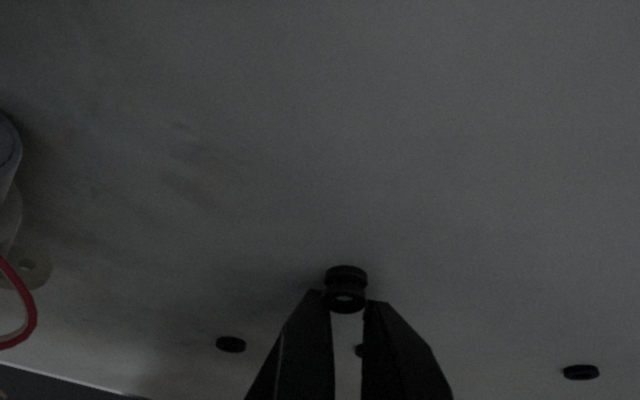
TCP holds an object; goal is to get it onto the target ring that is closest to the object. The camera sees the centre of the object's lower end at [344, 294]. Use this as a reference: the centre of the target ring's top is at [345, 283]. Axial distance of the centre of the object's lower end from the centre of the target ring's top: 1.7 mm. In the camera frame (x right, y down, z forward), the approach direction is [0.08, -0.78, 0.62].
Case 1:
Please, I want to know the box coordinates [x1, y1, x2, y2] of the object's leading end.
[322, 282, 366, 306]

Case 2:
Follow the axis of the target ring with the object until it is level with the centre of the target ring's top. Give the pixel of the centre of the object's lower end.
[344, 287]

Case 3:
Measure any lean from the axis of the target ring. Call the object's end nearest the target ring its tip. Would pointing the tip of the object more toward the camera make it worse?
No

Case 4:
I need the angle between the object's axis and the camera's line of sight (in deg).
58 degrees

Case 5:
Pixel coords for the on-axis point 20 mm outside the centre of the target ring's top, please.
[341, 381]

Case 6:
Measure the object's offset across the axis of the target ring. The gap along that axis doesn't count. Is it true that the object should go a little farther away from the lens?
No

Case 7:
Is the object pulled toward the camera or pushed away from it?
pushed

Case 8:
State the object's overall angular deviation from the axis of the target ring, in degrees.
7 degrees
